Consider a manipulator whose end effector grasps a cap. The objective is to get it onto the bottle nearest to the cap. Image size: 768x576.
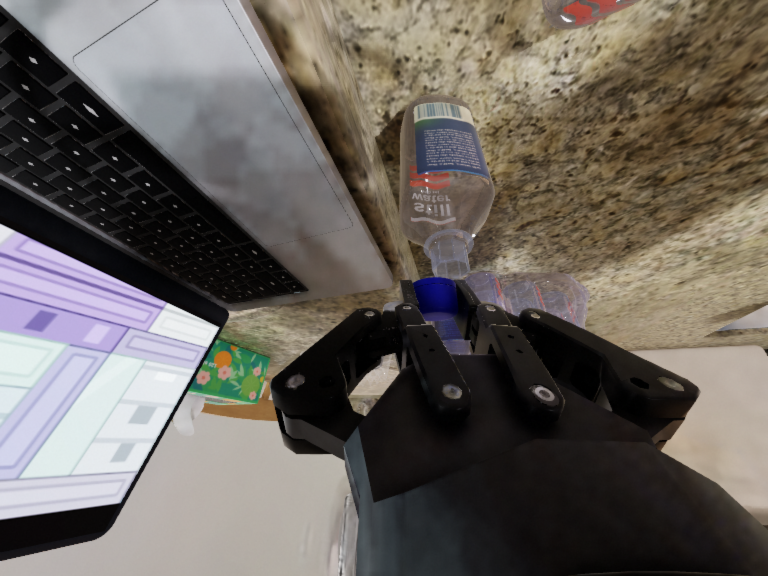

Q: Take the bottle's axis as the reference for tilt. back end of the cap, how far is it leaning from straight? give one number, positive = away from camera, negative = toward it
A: +11°
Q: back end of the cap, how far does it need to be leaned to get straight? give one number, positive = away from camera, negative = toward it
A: -11°
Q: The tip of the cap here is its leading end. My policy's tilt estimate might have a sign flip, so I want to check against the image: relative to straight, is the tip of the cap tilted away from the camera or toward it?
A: The tip is tilted toward the camera.
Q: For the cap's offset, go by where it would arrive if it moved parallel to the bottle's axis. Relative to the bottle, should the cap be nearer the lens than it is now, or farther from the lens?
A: Nearer
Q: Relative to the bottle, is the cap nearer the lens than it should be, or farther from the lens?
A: Farther
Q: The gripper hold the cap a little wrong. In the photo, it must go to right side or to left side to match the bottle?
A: Right side
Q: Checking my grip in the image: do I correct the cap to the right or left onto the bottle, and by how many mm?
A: Right, 12.6 mm
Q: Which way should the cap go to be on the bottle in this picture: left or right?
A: right
